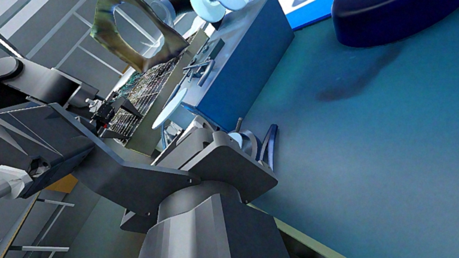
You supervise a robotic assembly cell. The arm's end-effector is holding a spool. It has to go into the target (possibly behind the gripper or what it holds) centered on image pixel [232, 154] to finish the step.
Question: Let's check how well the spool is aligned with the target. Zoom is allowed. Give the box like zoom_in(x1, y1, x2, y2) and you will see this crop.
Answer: zoom_in(130, 50, 290, 210)
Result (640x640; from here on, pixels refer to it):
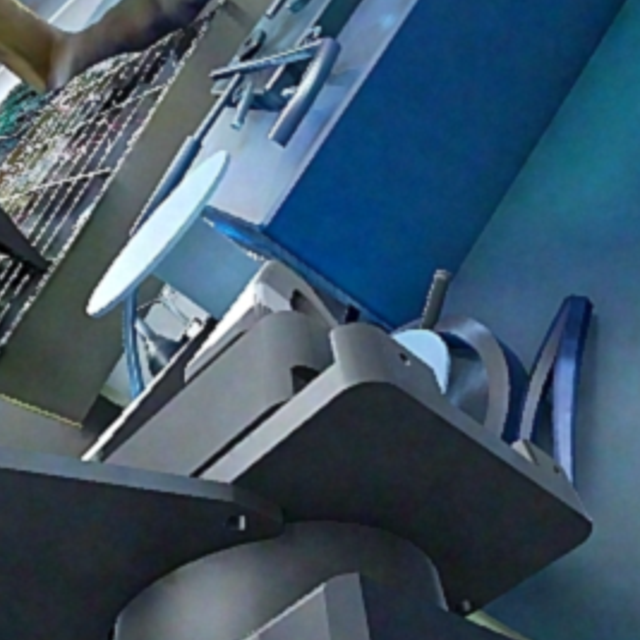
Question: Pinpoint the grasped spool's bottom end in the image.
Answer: [383, 401]
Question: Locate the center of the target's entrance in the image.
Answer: [407, 417]
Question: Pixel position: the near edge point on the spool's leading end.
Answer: [427, 426]
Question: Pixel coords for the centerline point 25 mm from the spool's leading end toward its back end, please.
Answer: [328, 359]
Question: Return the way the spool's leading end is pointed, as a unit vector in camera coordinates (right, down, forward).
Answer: [0.67, 0.58, 0.46]
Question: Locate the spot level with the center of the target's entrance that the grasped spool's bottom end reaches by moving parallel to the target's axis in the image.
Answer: [398, 410]
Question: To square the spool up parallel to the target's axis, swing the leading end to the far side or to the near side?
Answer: Far side
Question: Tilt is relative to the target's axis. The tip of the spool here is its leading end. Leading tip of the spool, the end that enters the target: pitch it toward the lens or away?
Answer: Away
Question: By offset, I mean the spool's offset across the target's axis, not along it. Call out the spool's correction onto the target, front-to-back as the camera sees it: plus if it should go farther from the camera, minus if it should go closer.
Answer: -5.8 mm
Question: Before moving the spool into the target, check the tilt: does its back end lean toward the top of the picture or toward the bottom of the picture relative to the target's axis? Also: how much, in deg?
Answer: 5.1° up
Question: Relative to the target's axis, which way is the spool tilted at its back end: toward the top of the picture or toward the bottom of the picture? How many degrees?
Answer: 5.1° up
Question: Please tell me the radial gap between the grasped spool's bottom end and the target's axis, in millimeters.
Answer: 5.8
